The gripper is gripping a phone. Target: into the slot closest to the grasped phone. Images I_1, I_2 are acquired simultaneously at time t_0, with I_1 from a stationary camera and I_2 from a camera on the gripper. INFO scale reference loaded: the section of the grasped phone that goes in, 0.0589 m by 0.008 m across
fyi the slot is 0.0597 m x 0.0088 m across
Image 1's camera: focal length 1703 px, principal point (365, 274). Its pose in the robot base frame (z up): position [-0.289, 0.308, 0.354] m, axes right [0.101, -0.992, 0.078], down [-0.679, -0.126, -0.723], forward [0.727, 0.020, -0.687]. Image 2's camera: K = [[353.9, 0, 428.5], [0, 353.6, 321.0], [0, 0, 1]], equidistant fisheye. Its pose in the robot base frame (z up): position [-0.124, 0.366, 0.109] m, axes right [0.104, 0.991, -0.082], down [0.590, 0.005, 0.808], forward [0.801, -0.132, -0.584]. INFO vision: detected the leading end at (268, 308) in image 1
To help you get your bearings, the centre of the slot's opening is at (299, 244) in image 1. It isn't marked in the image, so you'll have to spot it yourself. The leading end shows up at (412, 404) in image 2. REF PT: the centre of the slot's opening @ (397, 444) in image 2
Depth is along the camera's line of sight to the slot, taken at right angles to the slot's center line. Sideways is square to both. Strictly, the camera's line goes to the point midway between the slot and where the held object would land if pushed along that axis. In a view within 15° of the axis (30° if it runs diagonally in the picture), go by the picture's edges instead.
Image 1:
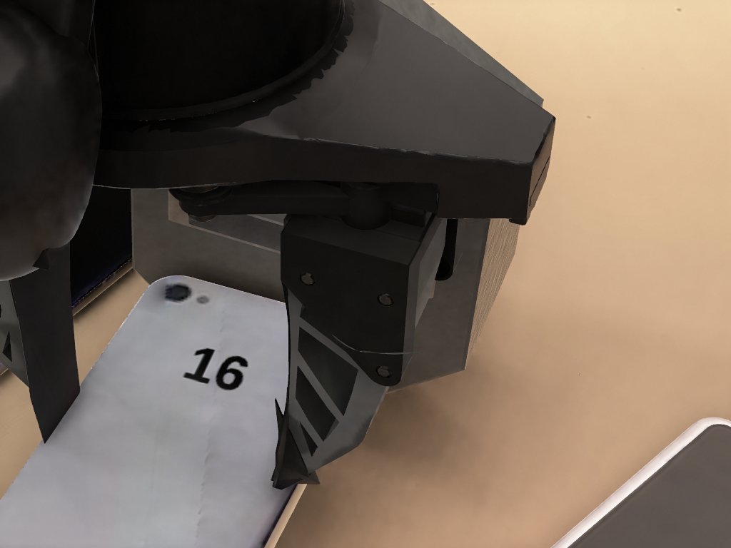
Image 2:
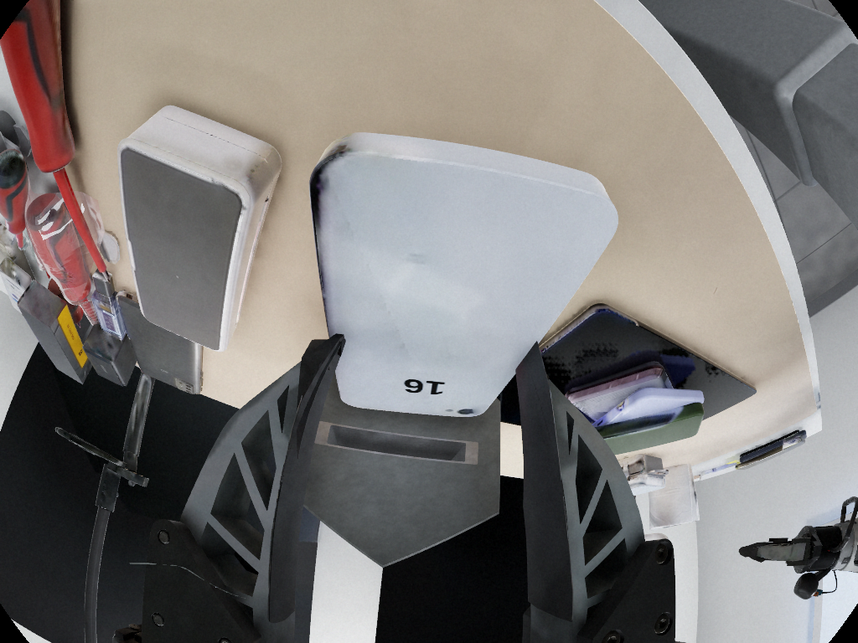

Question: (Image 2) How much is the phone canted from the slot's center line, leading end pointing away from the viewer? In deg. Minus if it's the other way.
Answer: 0
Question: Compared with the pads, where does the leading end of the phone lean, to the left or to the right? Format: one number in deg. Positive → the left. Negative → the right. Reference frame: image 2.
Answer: 0
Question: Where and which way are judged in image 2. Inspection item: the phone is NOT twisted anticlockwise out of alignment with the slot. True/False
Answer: False
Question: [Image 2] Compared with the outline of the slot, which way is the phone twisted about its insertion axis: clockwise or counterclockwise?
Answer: It's twisted counterclockwise.
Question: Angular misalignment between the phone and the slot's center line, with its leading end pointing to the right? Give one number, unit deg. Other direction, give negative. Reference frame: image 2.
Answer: -1
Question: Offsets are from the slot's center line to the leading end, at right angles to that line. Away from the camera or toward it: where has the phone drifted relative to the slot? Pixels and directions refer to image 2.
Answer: Away from it
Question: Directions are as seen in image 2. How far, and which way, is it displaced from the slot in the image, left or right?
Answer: 2.6 mm right
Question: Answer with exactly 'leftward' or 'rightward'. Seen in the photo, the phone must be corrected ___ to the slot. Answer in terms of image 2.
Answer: leftward
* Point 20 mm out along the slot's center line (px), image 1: (269, 295)
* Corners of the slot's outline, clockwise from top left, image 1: (188, 197), (415, 264), (411, 290), (188, 224)
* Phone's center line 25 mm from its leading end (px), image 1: (228, 374)
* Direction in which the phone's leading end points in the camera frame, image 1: [0.34, -0.62, 0.71]
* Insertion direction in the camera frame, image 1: [0.33, -0.63, 0.70]
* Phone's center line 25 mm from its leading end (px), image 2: (418, 380)
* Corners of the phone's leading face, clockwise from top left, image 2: (353, 389), (470, 401), (471, 418), (350, 407)
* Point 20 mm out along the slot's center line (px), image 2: (399, 431)
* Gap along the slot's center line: 9.2 mm
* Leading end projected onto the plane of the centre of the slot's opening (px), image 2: (410, 412)
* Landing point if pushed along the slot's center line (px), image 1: (281, 285)
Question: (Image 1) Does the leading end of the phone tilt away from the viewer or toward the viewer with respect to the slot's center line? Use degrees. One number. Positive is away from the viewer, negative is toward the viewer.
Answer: 0
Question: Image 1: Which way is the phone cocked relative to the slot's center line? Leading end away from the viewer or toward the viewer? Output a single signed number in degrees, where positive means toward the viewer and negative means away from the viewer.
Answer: 0
